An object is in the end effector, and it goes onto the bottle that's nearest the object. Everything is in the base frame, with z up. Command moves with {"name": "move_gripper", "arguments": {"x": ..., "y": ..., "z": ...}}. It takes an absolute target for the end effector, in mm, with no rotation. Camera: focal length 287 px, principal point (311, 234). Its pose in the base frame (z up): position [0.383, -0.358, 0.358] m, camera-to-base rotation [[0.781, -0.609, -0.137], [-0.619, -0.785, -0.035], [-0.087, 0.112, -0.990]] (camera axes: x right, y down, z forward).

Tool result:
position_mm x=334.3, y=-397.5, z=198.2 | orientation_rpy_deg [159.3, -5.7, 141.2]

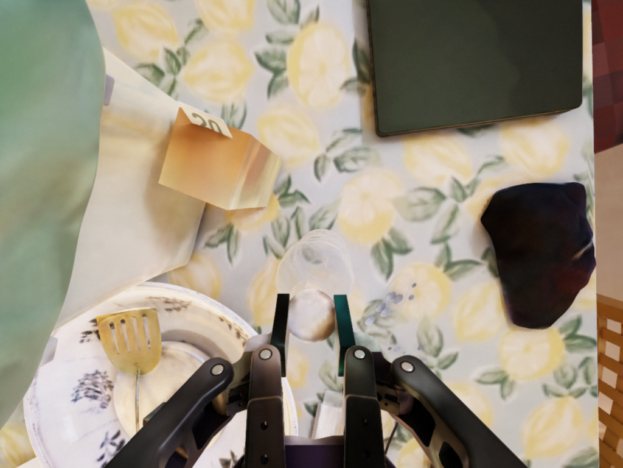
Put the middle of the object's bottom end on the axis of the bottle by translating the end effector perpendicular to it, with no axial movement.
{"name": "move_gripper", "arguments": {"x": 333.2, "y": -393.0, "z": 198.2}}

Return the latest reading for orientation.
[159.3, -5.7, 141.2]

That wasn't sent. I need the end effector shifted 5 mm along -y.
{"name": "move_gripper", "arguments": {"x": 334.3, "y": -402.5, "z": 198.2}}
